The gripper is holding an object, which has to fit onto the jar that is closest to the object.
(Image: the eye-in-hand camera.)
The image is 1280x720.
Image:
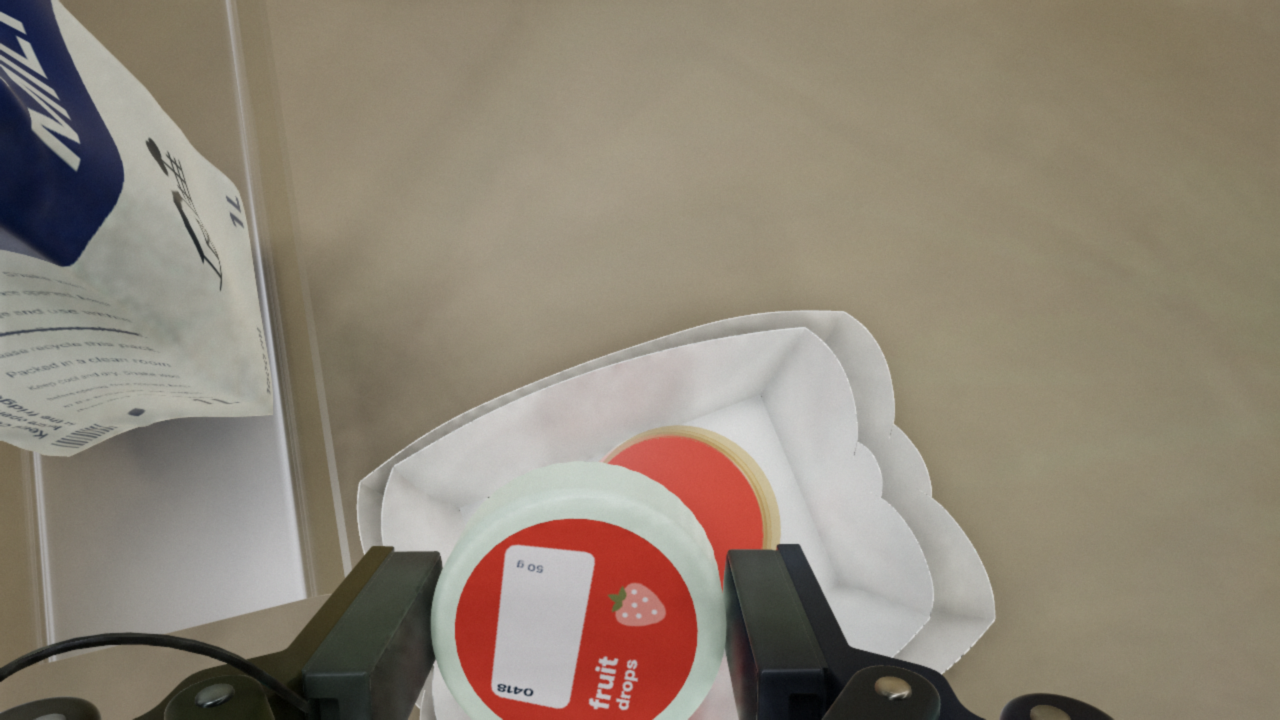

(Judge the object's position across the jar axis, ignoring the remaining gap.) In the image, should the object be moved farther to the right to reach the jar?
Yes
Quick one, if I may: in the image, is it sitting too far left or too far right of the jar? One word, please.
left
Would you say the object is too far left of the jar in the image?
Yes
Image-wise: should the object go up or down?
Up
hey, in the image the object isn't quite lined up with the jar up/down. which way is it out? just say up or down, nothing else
down
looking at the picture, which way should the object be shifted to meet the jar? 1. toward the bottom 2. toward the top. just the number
2
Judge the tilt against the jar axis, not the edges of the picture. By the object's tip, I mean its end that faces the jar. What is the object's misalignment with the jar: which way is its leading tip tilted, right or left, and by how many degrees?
Right, 5 degrees
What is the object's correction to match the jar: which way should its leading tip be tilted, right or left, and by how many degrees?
Left, 5 degrees
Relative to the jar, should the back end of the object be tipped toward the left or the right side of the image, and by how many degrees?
Toward the right side, 5 degrees
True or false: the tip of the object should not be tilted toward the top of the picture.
True
